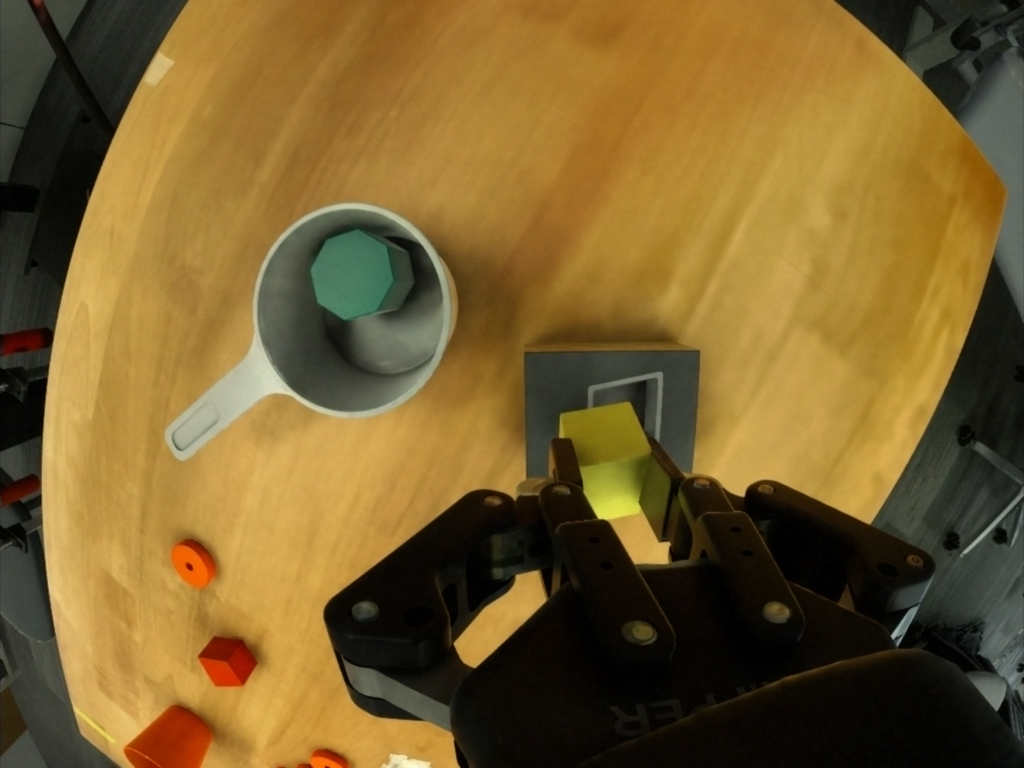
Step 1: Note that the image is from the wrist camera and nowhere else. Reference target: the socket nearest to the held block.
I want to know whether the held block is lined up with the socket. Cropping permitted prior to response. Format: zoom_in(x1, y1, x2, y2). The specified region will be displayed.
zoom_in(470, 310, 730, 570)
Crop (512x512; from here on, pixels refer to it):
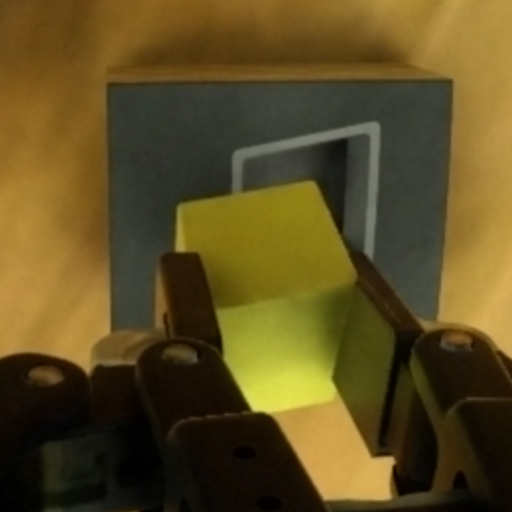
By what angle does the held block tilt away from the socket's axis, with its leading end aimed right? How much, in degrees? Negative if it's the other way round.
-2
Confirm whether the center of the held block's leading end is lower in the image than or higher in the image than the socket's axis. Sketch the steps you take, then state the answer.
Leading end at (241, 246), socket at (305, 209)
Gap along the axis ≈ 20.0 mm
Pushed straight in, it lands at (229, 220)
Its miss has a component of 10.6 px down in the image
Scale that way ≈ 4.28 px/mm
Offset = 10.6 / 4.28 = 2.5 mm
Answer: Lower
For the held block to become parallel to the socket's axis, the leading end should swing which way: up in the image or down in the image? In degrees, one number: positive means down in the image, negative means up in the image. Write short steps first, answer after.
Leading end at (241, 246)
30 mm back along its center line: (264, 346)
If it were straight, that would be at (265, 297)
The difference has a component of 53.0 px down in the image
At about 5.27 px/mm, that's 53.0 / 5.27 = 10.1 mm
Its back end leans asin(10.1 / 30) = 20° that way, so its leading end points up in the image
Answer: +20
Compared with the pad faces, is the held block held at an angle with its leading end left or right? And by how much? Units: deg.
0 degrees
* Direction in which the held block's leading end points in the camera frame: [0.00, -0.51, 0.86]
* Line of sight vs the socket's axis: 19 degrees
